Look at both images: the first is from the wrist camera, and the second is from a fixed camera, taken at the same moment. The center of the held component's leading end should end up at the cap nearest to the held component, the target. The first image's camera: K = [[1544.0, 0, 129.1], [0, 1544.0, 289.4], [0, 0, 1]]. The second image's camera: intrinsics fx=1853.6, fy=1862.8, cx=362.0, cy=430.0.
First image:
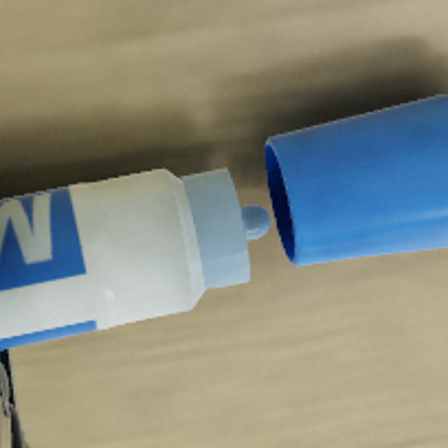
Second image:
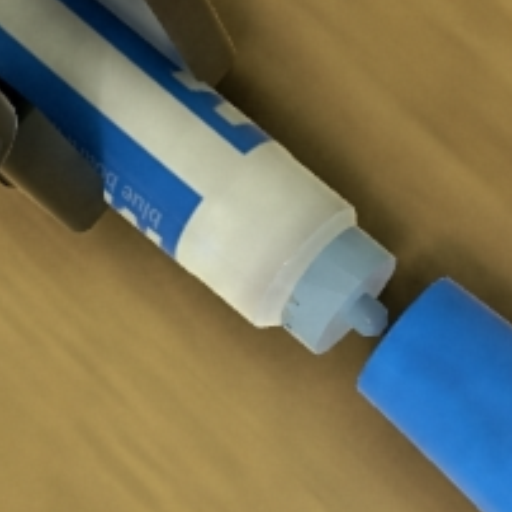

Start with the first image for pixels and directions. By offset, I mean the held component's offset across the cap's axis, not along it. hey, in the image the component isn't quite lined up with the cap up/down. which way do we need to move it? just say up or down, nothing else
up

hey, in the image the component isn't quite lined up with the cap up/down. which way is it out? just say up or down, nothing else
down
